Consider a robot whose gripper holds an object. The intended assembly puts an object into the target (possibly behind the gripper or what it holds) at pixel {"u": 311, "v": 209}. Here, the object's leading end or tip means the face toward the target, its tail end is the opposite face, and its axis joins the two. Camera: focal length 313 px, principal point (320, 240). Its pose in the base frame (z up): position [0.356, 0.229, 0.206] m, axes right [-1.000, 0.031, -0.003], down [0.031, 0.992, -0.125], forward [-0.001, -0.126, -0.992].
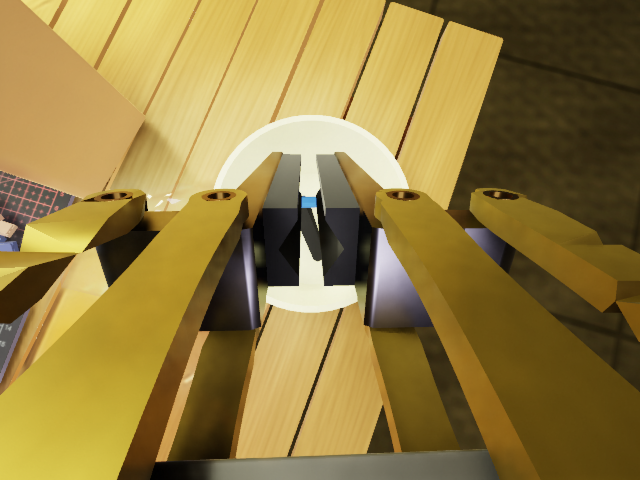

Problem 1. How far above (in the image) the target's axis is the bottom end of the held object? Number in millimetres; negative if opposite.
+0.4
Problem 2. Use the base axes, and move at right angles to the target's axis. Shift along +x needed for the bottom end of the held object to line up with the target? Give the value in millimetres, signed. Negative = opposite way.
-0.6
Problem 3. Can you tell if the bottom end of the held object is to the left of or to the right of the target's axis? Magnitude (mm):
0.6 mm left
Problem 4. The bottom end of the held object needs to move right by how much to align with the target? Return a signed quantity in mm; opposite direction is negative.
+0.6
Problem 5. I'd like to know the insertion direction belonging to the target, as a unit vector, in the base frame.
[0.00, 0.00, -1.00]
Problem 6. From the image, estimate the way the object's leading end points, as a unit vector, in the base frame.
[0.04, 0.00, -1.00]
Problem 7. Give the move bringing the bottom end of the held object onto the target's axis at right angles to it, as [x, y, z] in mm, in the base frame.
[-0.6, 0.4, 0.0]
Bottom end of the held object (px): (308, 203)
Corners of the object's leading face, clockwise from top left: (299, 198), (317, 198), (318, 207), (299, 207)
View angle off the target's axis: 13°
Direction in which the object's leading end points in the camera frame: [-0.04, 0.13, 0.99]
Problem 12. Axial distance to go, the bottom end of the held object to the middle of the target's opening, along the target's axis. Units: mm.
Unclear when looking along the axis: about 0 to 14 mm. A look from the side would settle it.
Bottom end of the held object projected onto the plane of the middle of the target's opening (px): (309, 208)
